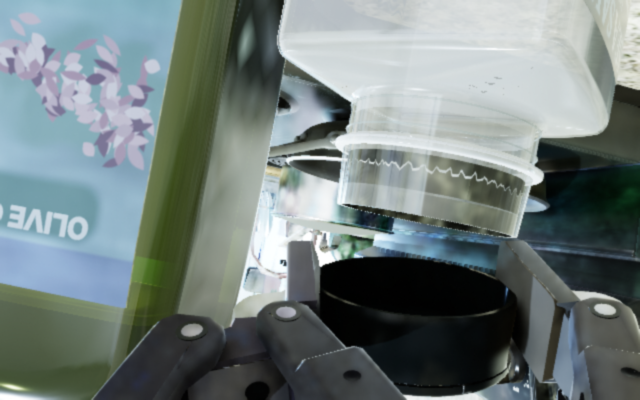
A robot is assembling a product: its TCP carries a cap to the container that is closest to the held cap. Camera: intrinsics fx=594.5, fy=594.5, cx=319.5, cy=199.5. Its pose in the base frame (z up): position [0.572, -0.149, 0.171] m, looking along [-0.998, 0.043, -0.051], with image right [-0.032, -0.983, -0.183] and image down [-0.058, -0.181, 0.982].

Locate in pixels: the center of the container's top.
[424, 221]

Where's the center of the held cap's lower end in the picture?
[411, 282]

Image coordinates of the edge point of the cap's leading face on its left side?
[311, 271]

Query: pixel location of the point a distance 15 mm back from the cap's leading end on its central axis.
[407, 335]

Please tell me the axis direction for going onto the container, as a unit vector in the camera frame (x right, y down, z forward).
[0.18, -0.98, 0.05]

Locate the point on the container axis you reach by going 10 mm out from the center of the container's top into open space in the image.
[417, 258]

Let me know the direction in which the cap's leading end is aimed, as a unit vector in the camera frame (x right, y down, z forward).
[0.05, -0.99, -0.16]

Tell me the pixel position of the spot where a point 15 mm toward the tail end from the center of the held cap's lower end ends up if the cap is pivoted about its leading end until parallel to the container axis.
[401, 337]

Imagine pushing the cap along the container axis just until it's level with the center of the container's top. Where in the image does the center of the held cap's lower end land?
[422, 221]

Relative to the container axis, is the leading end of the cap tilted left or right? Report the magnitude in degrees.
Left, 5°

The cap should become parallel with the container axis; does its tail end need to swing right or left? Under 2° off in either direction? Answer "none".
Left

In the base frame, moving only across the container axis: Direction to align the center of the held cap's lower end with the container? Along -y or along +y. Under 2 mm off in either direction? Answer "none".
none

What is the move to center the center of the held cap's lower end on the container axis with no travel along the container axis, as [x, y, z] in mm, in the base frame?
[-0.5, -0.7, 0.0]

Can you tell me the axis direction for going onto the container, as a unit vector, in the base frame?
[0.00, 0.00, -1.00]

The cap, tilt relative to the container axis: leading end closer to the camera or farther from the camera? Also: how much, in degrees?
Closer, 13°

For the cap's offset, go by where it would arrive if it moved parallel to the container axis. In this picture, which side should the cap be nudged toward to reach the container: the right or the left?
It should be nudged toward the right.

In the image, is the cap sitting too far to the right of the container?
No

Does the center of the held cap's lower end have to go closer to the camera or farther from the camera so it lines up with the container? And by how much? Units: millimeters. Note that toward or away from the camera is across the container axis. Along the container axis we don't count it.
Hard to tell from this view: probably between 20.0 mm closer and 5.0 mm farther. I'd look again from closer, or from another side.

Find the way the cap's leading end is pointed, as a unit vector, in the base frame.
[0.21, 0.12, -0.97]
